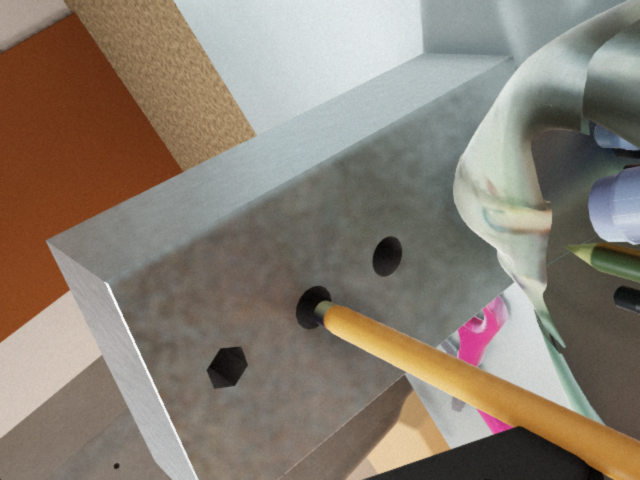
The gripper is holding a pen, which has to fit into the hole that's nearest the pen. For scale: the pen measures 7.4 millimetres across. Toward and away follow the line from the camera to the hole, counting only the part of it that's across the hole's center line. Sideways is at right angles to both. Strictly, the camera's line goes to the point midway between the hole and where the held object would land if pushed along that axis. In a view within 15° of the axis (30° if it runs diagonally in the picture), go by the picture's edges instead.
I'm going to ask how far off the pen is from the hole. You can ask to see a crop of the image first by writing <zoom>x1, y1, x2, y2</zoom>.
<zoom>260, 260, 390, 390</zoom>
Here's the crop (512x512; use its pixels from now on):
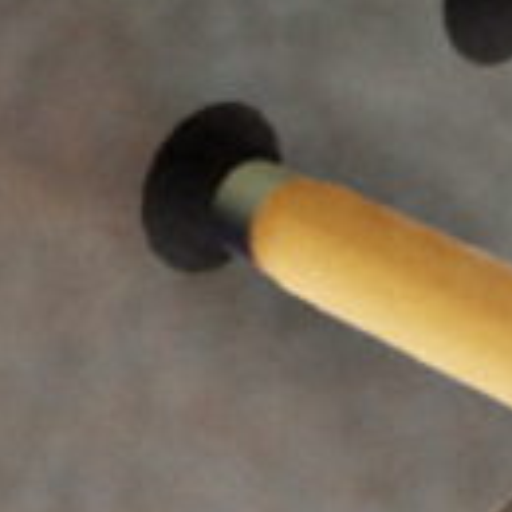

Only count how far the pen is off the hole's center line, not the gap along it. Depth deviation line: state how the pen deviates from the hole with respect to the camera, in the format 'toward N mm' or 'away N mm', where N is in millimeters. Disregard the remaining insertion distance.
away 2.3 mm

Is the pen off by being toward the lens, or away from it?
Away from the lens, 2.3 mm.

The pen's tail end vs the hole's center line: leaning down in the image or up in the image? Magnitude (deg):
0 deg

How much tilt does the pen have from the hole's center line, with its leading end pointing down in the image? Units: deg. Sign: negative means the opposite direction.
0

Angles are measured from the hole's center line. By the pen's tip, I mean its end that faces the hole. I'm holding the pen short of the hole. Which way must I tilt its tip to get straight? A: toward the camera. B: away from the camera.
A

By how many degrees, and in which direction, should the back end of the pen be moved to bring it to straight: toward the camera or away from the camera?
4°, away from the camera

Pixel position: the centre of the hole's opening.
[212, 188]

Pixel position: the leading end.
[240, 202]

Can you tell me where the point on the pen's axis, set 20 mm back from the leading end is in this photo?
[434, 296]

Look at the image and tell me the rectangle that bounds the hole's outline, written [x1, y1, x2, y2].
[141, 100, 280, 274]

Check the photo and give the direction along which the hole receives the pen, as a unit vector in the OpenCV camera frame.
[-0.63, -0.23, 0.74]

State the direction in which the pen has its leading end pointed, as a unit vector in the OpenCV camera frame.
[-0.59, -0.21, 0.78]

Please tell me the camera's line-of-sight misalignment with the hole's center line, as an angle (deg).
44 deg

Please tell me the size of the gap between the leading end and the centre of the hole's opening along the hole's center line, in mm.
0.6 mm

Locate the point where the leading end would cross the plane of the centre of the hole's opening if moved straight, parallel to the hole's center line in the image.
[234, 199]

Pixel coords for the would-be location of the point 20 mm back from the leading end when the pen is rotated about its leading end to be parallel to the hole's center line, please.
[446, 303]

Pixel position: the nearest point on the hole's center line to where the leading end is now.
[218, 190]
